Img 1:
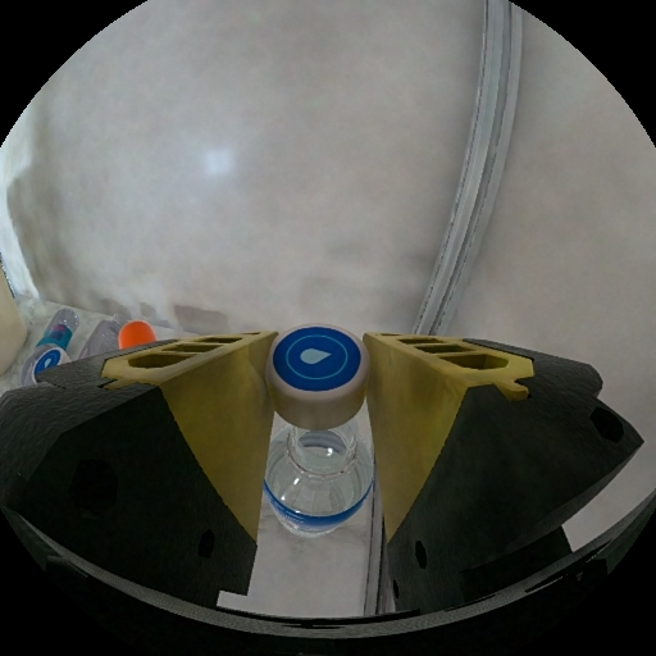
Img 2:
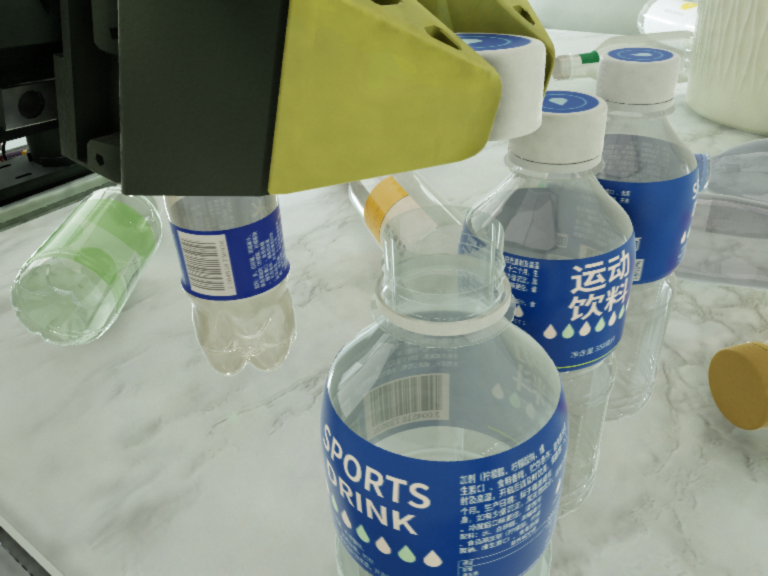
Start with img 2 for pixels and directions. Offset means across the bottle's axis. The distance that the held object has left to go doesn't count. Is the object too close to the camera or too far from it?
Too far

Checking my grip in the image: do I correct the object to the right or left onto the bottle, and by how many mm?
Left, 4 mm

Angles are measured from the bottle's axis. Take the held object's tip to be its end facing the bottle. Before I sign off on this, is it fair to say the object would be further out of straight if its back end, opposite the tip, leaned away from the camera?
Yes
